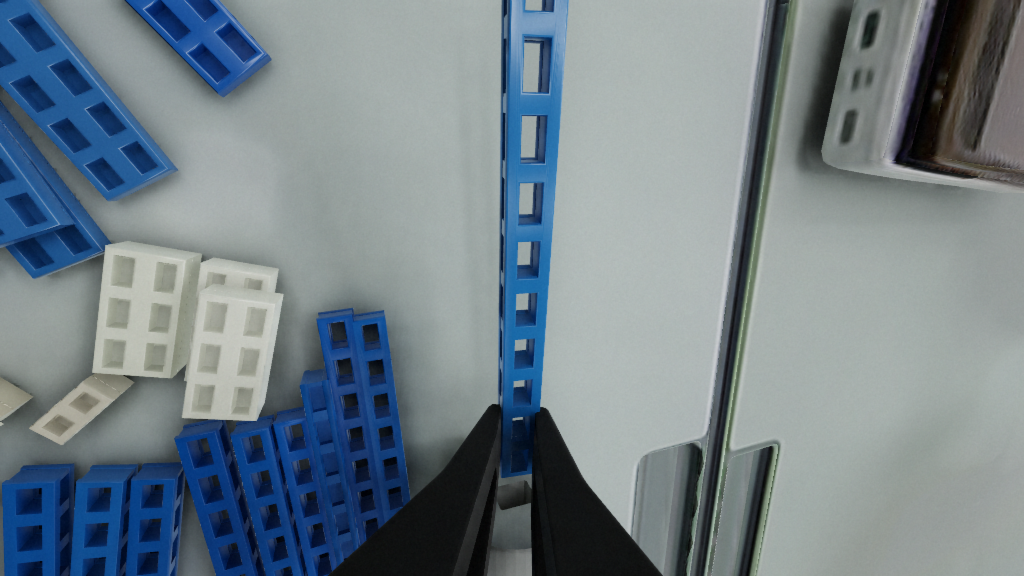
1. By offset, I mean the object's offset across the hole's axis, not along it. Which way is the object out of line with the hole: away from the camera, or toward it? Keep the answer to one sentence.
It is out of line toward the camera.
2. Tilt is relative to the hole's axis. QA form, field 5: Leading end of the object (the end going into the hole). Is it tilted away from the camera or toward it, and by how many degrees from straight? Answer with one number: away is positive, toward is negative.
13°
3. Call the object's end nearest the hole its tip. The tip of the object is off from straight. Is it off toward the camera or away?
away
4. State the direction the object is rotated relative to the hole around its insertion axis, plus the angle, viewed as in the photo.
clockwise, 9°
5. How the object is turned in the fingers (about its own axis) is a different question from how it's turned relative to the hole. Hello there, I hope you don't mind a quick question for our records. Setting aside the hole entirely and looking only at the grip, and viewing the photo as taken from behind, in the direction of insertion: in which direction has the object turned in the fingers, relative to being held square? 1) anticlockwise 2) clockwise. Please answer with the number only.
1
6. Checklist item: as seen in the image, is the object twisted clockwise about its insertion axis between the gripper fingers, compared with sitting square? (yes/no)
No
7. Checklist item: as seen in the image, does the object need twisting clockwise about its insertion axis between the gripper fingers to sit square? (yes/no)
Yes
